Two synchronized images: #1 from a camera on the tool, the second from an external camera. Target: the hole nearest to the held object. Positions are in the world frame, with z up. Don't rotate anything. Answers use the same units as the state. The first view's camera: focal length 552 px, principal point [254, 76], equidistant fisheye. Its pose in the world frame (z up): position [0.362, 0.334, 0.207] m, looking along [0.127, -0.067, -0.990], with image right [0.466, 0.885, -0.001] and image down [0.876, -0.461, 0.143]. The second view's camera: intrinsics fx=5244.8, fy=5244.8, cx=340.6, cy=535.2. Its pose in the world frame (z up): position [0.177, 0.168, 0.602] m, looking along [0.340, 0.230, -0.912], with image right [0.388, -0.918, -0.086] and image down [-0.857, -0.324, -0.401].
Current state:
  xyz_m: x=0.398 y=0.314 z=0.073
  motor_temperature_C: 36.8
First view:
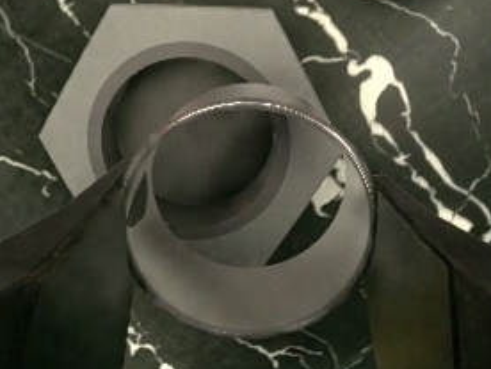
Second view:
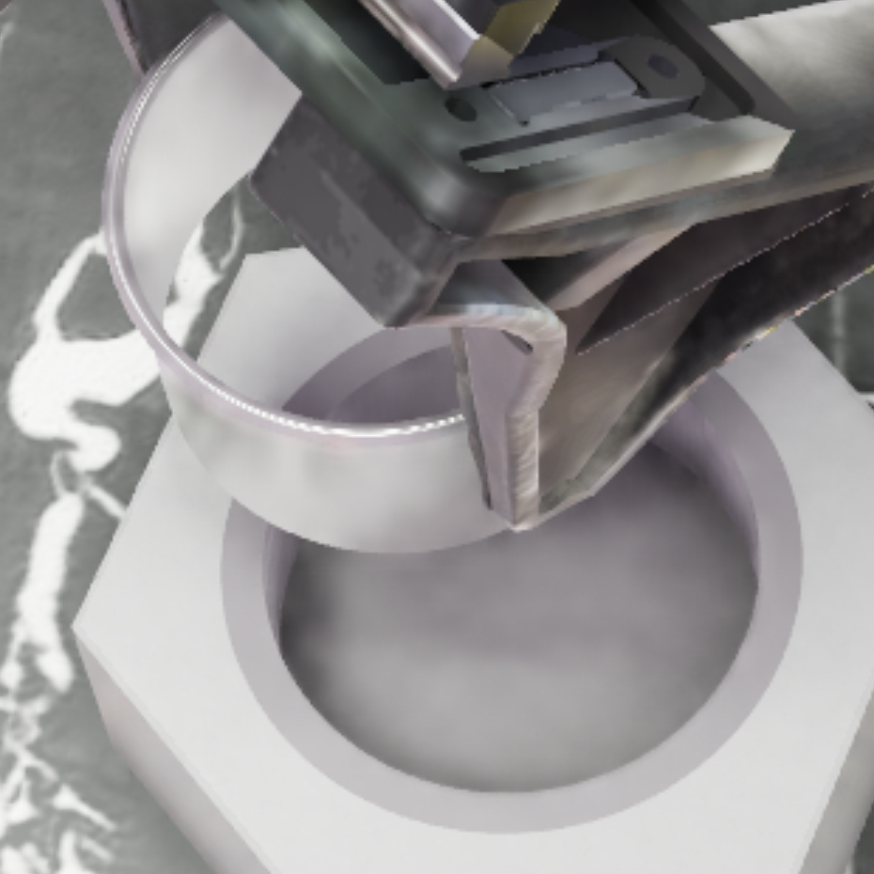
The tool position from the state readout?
x=0.398 y=0.314 z=0.073
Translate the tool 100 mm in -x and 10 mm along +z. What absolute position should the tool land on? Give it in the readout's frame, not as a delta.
x=0.298 y=0.314 z=0.083
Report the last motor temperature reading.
36.8 C
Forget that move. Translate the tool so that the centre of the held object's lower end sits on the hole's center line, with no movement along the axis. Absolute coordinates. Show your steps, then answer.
Now at x=0.398 y=0.314 z=0.073
Move by x=-0.013 y=-0.017 z=0.000
x: 0.398 - 0.013 = 0.385
y: 0.314 - 0.017 = 0.297
z: 0.073 + 0.000 = 0.073
Answer: x=0.385 y=0.297 z=0.073
